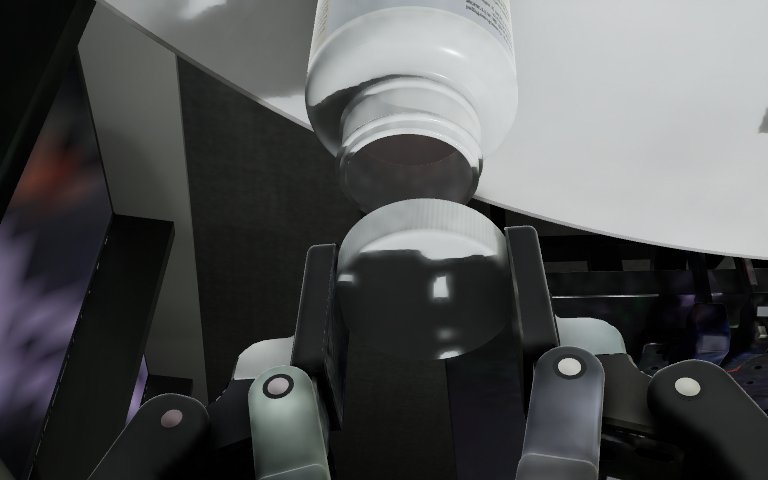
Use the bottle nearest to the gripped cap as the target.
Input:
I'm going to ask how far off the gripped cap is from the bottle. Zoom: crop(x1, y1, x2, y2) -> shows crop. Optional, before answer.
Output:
crop(280, 110, 600, 430)
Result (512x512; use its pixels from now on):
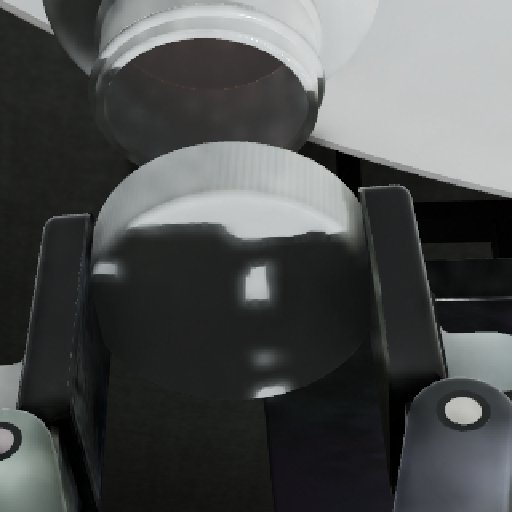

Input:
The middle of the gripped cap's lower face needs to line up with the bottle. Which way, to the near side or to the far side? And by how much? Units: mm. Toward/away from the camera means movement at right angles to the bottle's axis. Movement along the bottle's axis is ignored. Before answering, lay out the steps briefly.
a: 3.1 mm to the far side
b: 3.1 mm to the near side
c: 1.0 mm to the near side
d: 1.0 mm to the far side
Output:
Leading end at [231, 252], bottle at [206, 112]
Gap along the axis ≈ 24.3 mm
Pushed straight on, it lands at [232, 126]
Its miss has a component of 13.5 px to the far side
Scale that way ≈ 4.31 px/mm
Offset = 13.5 / 4.31 = 3.1 mm
Answer: b

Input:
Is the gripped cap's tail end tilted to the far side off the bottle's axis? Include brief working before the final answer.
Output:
Leading end at [231, 252]
10 mm back along its center line: [231, 300]
If it were straight, that would be at [230, 309]
The difference has a component of 8.1 px to the near side
At about 3.99 px/mm, that's 8.1 / 3.99 = 2.0 mm
Its tail end leans asin(2.0 / 10) = 12° that way, so its leading end points to the far side
Answer: No

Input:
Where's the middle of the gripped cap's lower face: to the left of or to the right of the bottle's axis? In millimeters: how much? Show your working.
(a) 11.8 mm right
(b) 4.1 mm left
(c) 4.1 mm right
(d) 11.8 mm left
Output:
Leading end at [231, 252], bottle at [206, 112]
Gap along the axis ≈ 24.3 mm
Pushed straight on, it lands at [232, 126]
Its miss has a component of 26.5 px right
Scale that way ≈ 6.42 px/mm
Offset = 26.5 / 6.42 = 4.1 mm
Answer: c

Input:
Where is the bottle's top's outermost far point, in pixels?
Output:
[205, 184]

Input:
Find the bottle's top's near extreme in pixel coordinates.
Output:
[206, 30]

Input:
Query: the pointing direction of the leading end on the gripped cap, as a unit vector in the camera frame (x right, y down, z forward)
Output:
[0.04, -0.64, 0.76]

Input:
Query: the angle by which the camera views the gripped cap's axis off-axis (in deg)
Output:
42°
